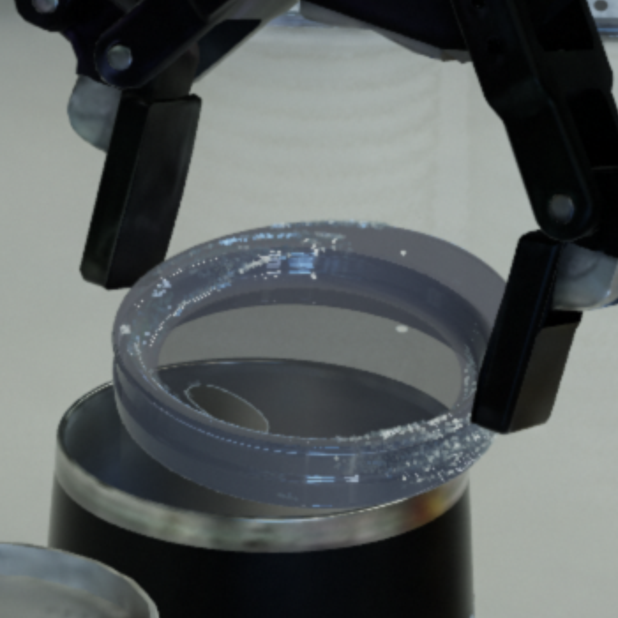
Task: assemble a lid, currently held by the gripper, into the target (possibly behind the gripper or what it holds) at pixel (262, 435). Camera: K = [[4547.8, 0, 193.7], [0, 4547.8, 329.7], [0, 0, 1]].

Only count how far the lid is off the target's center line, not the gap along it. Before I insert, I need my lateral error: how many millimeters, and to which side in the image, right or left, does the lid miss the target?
9 mm, right

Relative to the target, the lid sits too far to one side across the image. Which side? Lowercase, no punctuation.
right

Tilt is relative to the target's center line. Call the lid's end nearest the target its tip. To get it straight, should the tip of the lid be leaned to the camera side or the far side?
Lean it 10° to the camera side.

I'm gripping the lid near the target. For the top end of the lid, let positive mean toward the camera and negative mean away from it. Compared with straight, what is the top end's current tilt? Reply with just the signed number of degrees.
10

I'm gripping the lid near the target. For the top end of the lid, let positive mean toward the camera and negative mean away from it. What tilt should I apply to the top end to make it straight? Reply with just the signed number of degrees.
-10

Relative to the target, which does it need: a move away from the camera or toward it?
away

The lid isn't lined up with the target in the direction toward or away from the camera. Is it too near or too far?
Too near
